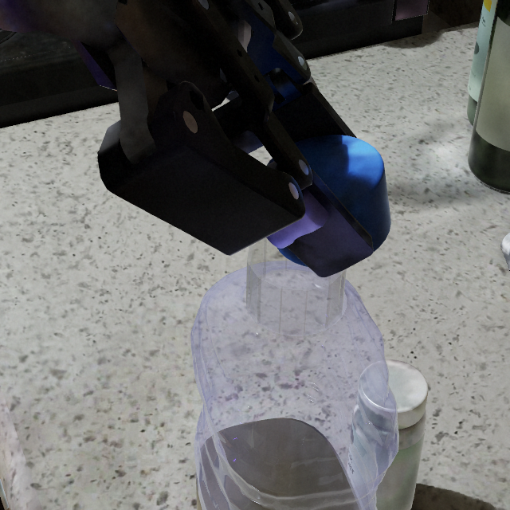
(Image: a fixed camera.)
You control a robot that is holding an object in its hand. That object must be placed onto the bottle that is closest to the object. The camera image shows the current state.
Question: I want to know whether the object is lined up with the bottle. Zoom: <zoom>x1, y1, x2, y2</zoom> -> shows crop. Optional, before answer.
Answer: <zoom>150, 110, 450, 410</zoom>
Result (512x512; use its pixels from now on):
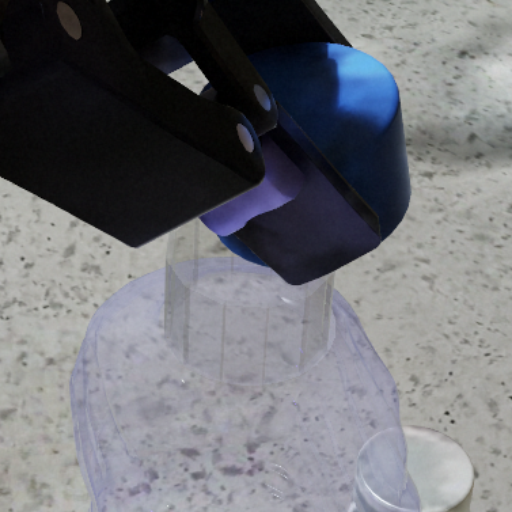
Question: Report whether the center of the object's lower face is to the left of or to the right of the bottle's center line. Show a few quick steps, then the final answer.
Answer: Bottom at (310, 203), bottle at (251, 250)
Gap along the axis ≈ 9.0 mm
Pushed straight on, it lands at (307, 237)
Its miss has a component of 55.0 px right
Scale that way ≈ 4.77 px/mm
Offset = 55.0 / 4.77 = 11.5 mm
Answer: right
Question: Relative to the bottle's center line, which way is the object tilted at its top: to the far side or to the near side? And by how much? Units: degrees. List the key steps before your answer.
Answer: Bottom at (310, 203)
20 mm back along its center line: (297, 129)
If it were straight, that would be at (317, 125)
The difference has a component of 3.3 px to the near side
At about 2.95 px/mm, that's 3.3 / 2.95 = 1.1 mm
Its top leans asin(1.1 / 20) = 3° that way, so its bottom points to the far side
Answer: near side, 3°
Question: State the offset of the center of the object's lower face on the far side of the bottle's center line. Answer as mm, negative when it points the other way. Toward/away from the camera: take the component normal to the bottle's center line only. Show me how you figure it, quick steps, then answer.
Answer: Bottom at (310, 203), bottle at (251, 250)
Gap along the axis ≈ 9.0 mm
Pushed straight on, it lands at (307, 237)
Its miss has a component of 17.5 px to the far side
Scale that way ≈ 3.06 px/mm
Offset = 17.5 / 3.06 = 5.7 mm
Answer: 5.7
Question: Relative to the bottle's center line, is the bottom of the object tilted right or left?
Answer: right
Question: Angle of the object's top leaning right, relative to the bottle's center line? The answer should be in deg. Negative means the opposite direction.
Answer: -11
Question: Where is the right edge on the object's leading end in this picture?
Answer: (411, 196)
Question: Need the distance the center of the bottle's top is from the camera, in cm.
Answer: 36.0 cm
